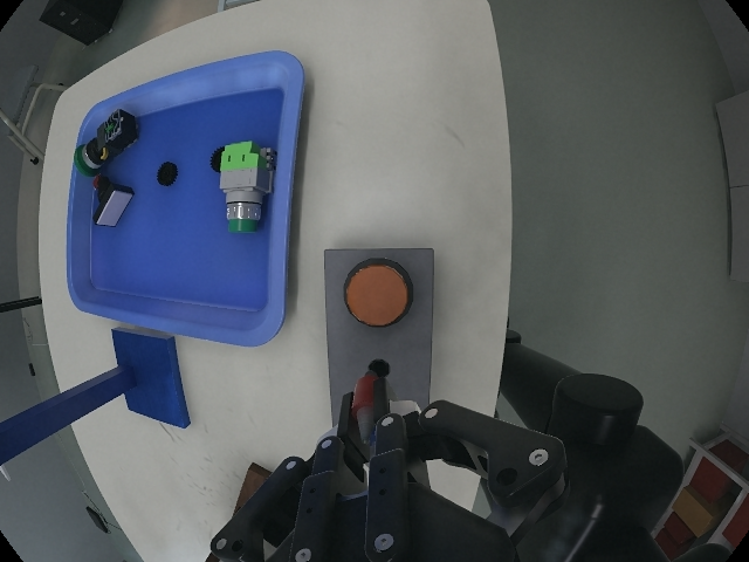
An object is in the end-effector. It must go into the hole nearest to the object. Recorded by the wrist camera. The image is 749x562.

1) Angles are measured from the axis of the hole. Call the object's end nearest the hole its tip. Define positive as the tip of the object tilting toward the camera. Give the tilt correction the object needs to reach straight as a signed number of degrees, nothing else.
-3
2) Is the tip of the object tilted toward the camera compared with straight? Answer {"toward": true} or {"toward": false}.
{"toward": true}
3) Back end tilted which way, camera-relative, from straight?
Away from the camera.
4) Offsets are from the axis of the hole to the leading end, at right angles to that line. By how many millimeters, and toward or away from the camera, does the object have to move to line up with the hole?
2.3 mm away from the camera.
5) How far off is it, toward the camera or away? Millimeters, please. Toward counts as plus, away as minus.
+2.3 mm
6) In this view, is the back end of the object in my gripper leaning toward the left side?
No
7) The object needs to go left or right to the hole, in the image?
Right
